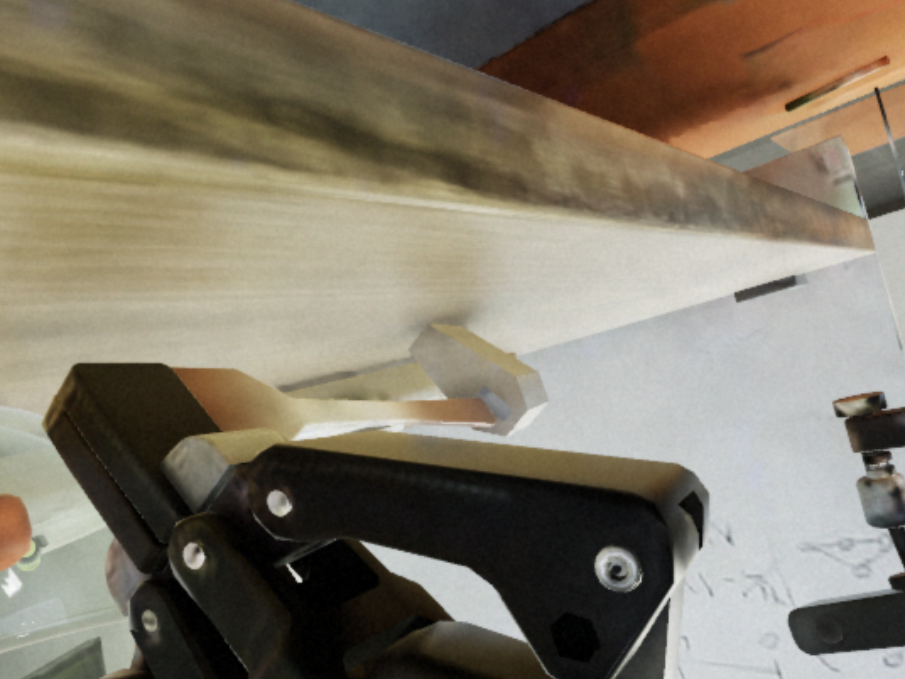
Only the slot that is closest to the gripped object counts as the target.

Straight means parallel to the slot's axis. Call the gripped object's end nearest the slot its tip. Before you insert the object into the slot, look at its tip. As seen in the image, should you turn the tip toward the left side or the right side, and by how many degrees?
The left side, 12.7 degrees

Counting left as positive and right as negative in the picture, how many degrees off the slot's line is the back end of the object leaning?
12.7°

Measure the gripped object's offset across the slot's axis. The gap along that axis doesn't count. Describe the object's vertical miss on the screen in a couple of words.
Too far down

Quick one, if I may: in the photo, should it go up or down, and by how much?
Up, 2.9 mm

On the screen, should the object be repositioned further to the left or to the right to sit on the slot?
It should be repositioned further to the right.

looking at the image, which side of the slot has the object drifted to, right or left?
left

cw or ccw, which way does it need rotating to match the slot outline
ccw

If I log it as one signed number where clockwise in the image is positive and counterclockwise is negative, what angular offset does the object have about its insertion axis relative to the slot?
14.9°

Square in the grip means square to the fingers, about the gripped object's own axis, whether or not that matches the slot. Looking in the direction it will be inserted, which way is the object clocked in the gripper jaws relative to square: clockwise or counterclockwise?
Clockwise

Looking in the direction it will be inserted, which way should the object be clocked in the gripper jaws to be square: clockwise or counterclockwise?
Counterclockwise

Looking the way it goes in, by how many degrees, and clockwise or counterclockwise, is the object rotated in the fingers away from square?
It's rotated 12.9° clockwise away from square.

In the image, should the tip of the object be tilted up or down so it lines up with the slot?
up
